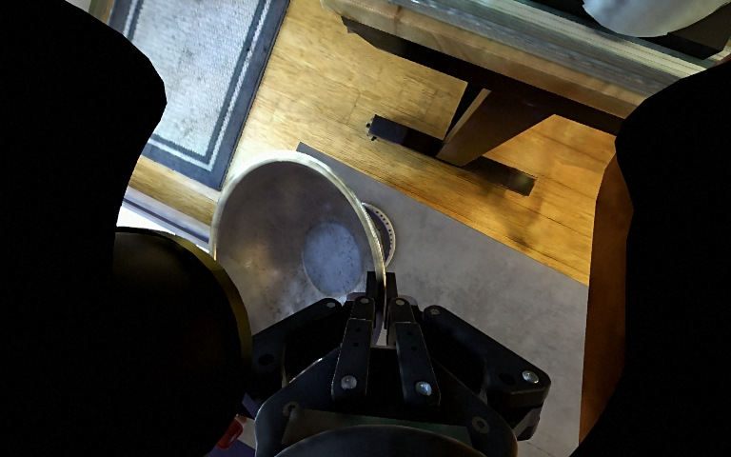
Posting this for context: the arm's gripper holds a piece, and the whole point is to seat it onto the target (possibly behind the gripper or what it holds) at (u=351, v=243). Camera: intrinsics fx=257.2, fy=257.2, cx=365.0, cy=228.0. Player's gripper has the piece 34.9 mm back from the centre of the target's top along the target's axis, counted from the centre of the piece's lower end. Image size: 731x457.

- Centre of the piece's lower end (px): [330, 256]
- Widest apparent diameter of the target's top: 78 px
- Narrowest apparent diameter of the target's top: 76 px
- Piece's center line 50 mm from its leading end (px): [297, 265]
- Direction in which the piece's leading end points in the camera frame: [0.49, -0.08, 0.87]
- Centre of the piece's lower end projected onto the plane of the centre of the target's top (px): [337, 250]

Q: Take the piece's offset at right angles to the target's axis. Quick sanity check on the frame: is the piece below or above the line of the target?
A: Below

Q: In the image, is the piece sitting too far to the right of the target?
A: No

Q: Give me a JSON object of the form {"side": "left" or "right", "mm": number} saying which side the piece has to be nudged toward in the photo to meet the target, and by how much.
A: {"side": "right", "mm": 18}

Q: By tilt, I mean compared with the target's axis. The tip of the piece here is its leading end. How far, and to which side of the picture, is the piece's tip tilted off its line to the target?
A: 23° to the right

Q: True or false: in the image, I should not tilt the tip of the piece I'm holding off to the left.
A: False
